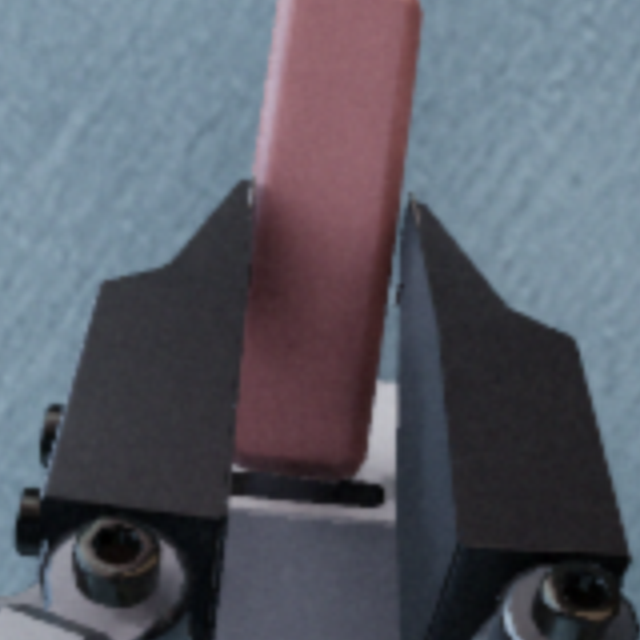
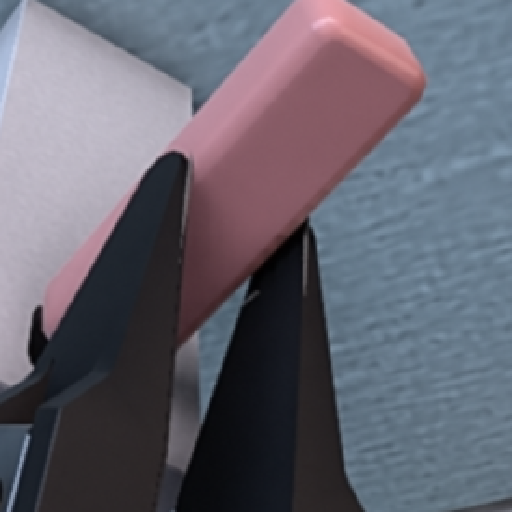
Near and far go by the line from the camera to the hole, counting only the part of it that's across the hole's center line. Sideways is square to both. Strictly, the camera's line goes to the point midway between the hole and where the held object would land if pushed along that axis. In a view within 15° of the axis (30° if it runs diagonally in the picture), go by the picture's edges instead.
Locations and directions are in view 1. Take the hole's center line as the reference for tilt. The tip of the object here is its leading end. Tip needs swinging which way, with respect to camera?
Away from the camera.
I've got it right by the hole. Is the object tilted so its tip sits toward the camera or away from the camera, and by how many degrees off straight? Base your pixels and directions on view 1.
Tip toward the camera, 7°
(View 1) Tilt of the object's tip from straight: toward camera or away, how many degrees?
Toward, 7°
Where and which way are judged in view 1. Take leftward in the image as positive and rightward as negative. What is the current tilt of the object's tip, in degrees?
3°
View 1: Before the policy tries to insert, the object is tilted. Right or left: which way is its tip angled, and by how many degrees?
Left, 3 degrees
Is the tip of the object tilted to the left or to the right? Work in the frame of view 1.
The tip is tilted to the left.
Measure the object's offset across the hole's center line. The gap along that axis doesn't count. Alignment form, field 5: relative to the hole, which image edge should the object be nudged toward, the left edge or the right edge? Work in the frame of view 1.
Right edge
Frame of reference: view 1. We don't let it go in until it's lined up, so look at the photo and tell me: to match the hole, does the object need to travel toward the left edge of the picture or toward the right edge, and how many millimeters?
Toward the right edge, 1.8 mm
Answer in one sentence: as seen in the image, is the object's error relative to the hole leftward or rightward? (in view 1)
Its error is leftward.
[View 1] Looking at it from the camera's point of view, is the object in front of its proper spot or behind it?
behind
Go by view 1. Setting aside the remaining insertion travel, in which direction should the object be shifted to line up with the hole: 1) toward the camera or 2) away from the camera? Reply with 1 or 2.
1
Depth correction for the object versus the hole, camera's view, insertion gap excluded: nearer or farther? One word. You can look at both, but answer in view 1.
nearer
